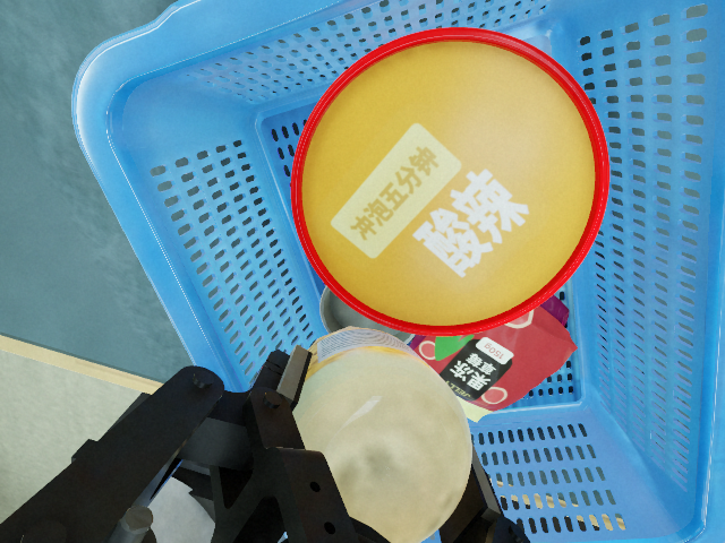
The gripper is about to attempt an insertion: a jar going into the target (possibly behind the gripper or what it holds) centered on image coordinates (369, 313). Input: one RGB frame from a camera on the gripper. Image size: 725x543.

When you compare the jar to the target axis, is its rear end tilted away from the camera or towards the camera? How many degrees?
Towards, 25 degrees
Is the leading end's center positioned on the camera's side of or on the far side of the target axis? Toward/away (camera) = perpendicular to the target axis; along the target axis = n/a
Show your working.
Leading end at (355,389), target at (369,313)
Gap along the axis ≈ 82.4 mm
Pushed straight in, it lands at (372,307)
Its miss has a component of 6.5 px towards the camera
Scale that way ≈ 1.28 px/mm
Offset = 6.5 / 1.28 = 5.1 mm
Final answer: Camera's side
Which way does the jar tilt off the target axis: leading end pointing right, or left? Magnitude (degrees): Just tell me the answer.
Left, 10 degrees
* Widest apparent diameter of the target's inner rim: 95 px
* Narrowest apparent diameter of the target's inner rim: 81 px
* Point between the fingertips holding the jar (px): (372,413)
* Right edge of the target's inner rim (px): (416,323)
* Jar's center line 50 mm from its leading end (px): (369,433)
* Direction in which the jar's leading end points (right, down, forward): [-0.12, -0.04, 0.99]
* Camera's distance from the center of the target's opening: 27.8 cm
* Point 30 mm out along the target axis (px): (364,338)
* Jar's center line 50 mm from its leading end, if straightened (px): (336,478)
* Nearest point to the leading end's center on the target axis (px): (351,397)
